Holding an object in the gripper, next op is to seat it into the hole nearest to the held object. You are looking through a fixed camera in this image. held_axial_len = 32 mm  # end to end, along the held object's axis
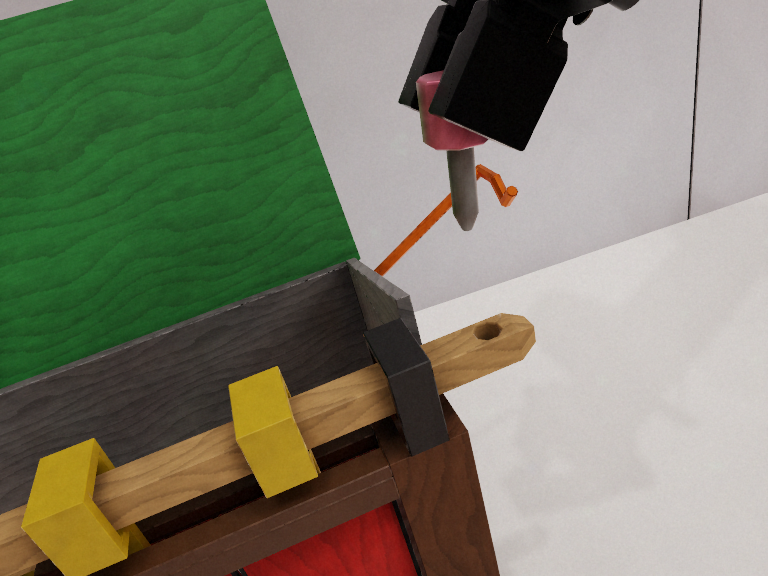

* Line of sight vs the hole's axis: 52°
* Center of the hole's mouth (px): (487, 330)
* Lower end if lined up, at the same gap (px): (469, 230)
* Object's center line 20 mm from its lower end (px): (458, 136)
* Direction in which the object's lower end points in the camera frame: [0.15, 0.87, 0.48]

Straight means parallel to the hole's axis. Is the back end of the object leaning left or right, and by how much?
Right, 4°

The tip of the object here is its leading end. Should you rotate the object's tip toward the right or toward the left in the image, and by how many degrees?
Toward the right, 4°
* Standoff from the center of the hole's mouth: 27 mm

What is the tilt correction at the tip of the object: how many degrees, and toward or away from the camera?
4° away from the camera

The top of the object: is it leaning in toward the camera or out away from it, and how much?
Out away from the camera, 4 degrees
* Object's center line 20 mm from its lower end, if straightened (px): (451, 139)
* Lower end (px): (467, 229)
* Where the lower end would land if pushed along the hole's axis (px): (485, 329)

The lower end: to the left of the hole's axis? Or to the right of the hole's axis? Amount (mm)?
0 mm
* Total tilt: 5°
